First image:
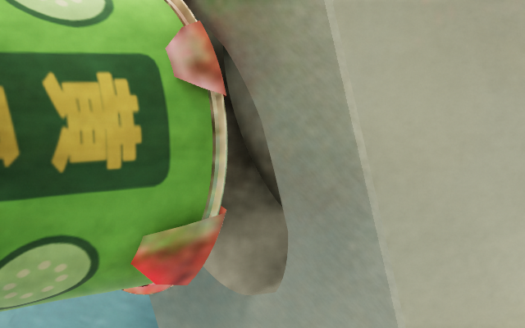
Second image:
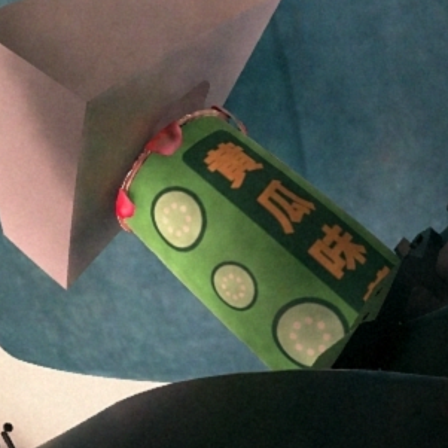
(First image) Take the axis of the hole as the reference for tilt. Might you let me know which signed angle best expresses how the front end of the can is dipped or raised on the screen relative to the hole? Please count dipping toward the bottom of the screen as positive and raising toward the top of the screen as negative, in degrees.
+13°
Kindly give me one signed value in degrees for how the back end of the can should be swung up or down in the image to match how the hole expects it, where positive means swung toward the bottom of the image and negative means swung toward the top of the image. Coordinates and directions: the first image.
+13°
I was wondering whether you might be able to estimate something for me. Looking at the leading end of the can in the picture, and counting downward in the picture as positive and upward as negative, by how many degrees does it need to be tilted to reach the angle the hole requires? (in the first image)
-13°
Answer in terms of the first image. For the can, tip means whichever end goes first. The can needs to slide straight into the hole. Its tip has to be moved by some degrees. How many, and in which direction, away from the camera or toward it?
16 degrees, toward the camera.
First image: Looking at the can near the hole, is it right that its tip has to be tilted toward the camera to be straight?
Yes
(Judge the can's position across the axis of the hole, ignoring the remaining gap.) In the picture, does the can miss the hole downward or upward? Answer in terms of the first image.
It misses upward in the picture.
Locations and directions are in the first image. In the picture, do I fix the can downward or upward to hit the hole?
Fix it downward in the picture.
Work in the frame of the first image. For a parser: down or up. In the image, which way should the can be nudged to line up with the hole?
down
